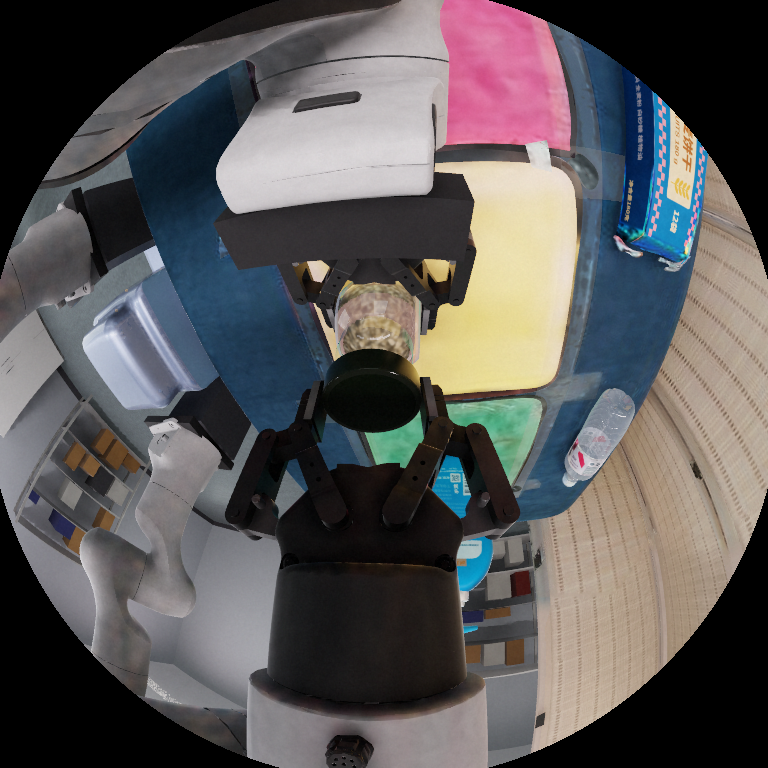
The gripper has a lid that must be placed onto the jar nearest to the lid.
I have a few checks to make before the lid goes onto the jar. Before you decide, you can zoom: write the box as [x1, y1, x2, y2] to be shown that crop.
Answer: [270, 300, 420, 450]
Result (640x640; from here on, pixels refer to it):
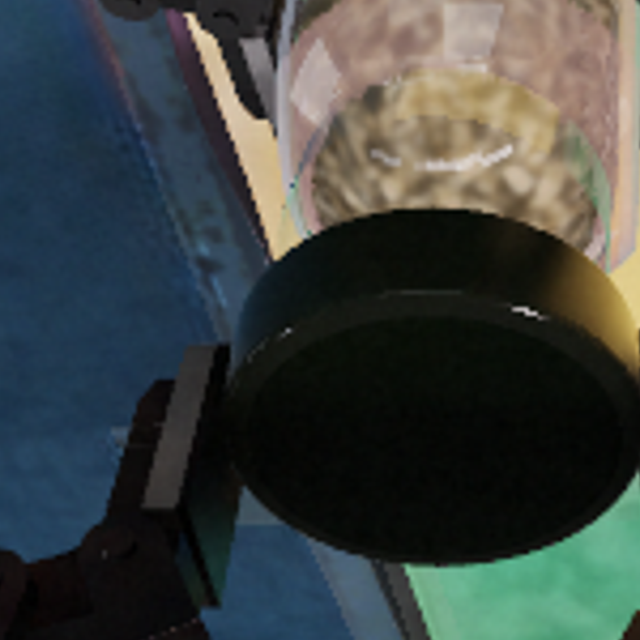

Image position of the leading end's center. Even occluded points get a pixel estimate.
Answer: [436, 363]

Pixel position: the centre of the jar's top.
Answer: [448, 225]

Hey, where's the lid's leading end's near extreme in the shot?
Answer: [468, 206]

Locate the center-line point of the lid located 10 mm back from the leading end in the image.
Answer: [435, 410]

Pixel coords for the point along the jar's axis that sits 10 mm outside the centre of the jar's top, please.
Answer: [441, 257]

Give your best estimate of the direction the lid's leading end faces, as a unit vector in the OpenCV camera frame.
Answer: [-0.01, -0.72, 0.69]

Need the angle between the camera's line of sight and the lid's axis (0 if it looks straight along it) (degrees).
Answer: 46

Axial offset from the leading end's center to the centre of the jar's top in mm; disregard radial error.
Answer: 38 mm

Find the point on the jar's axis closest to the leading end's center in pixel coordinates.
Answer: [421, 363]

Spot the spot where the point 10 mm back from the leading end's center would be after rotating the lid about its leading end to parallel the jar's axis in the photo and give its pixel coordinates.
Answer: [428, 406]

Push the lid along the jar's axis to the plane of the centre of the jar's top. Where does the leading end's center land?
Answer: [461, 225]

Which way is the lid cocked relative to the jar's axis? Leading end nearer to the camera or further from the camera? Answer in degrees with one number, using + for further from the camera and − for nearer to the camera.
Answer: -4

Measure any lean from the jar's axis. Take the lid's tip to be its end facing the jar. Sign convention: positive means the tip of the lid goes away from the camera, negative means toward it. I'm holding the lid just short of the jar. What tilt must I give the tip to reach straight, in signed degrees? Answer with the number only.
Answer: 4

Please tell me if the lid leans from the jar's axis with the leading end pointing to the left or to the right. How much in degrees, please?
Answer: 6° left

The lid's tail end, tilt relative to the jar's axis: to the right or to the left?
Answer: right
